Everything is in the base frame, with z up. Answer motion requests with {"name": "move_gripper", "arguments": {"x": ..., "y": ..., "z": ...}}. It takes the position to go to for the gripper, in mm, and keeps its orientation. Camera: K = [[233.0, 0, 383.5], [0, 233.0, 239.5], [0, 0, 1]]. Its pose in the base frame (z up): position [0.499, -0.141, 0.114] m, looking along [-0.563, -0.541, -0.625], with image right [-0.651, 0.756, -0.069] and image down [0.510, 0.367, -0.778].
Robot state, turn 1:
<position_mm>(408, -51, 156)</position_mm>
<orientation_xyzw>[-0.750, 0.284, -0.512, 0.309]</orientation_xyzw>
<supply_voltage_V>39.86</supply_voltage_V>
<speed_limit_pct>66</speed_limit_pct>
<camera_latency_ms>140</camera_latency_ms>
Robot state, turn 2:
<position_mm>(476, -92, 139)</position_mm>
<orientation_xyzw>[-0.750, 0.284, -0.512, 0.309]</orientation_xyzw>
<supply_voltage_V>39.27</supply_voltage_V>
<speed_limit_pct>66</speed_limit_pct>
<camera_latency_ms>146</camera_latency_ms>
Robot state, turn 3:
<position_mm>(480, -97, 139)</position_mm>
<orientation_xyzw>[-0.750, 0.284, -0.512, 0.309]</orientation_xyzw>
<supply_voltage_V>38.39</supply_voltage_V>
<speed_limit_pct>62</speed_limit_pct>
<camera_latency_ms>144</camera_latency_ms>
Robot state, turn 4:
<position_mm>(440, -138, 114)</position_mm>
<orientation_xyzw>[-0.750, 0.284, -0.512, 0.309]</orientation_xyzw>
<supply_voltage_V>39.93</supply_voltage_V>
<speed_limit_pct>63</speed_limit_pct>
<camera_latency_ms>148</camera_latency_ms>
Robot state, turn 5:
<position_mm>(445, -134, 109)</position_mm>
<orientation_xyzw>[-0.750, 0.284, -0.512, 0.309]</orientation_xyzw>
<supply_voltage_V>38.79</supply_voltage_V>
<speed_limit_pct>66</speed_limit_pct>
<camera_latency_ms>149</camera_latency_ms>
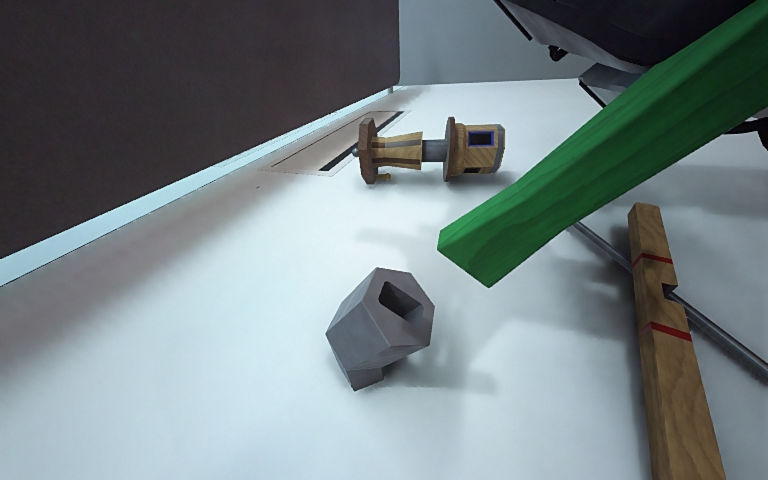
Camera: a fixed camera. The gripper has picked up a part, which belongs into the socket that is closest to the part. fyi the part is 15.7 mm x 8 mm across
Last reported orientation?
[-0.750, 0.284, -0.512, 0.309]
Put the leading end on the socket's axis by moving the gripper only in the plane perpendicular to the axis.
{"name": "move_gripper", "arguments": {"x": 437, "y": -134, "z": 106}}
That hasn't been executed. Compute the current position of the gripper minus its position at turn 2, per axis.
(-31, -42, -30)
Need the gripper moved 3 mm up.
{"name": "move_gripper", "arguments": {"x": 445, "y": -134, "z": 112}}
